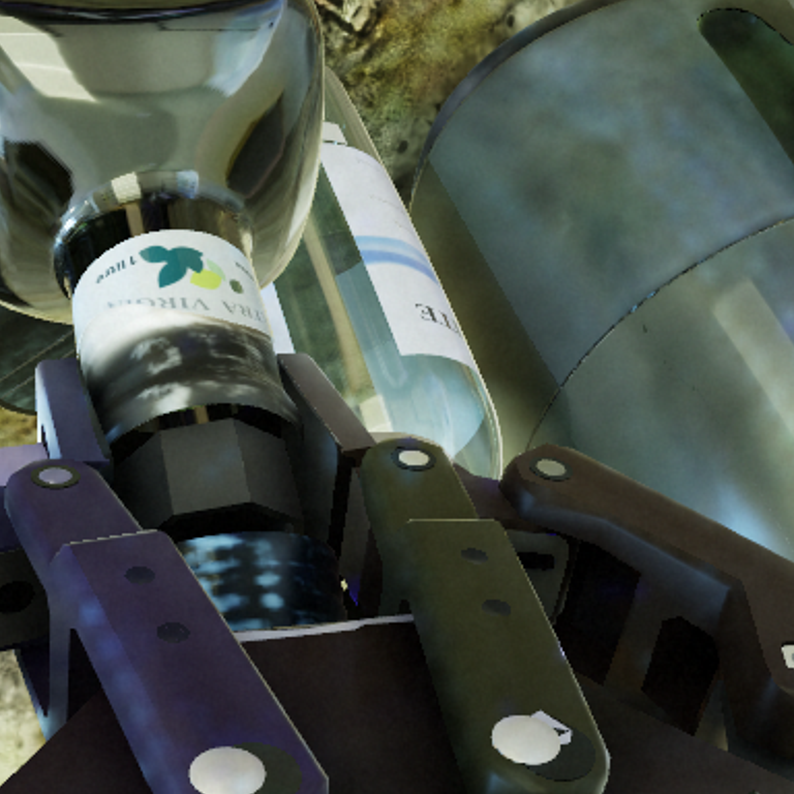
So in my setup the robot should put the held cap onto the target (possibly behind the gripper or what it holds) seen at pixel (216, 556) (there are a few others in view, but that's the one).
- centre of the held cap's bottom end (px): [219, 577]
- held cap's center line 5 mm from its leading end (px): [223, 612]
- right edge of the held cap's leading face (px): [337, 559]
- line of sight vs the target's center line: 60.2 degrees
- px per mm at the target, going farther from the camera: 3.5
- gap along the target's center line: 5.3 mm
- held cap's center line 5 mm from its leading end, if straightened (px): [225, 610]
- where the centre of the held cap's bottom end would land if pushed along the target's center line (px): [213, 544]
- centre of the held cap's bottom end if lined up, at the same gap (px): [222, 589]
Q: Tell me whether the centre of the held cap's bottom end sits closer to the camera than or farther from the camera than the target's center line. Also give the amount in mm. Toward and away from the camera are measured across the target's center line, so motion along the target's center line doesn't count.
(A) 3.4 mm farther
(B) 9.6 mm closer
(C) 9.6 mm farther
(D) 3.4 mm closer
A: D
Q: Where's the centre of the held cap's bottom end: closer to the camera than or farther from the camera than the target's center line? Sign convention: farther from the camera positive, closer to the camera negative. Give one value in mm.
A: -3.4
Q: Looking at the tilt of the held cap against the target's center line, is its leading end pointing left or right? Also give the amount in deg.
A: right, 2.9 degrees
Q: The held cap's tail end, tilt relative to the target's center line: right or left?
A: left
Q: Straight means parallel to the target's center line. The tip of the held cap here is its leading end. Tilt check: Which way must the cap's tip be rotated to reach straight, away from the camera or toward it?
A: The tip must be rotated 9.5° away from the camera.
